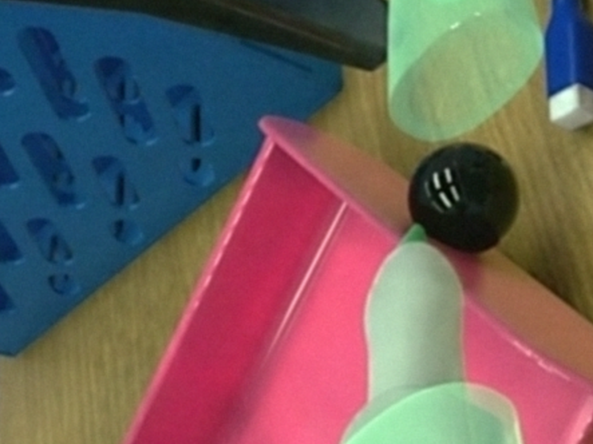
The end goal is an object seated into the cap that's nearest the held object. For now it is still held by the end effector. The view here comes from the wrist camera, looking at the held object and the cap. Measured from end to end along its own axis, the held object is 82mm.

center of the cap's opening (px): [465, 79]

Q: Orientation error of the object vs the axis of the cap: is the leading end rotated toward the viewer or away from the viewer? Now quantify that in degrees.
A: away, 0.6 degrees
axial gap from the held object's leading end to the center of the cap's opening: 21.3 mm
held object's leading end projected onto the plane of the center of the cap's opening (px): [402, 125]

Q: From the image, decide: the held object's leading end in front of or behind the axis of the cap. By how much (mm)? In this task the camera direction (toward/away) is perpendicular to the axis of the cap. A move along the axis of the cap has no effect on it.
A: behind, 7.1 mm

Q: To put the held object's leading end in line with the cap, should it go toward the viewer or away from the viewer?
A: toward
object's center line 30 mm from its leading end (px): [418, 421]
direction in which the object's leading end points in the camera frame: [-0.05, -0.71, 0.70]
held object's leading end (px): [409, 232]
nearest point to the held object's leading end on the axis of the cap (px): [479, 185]
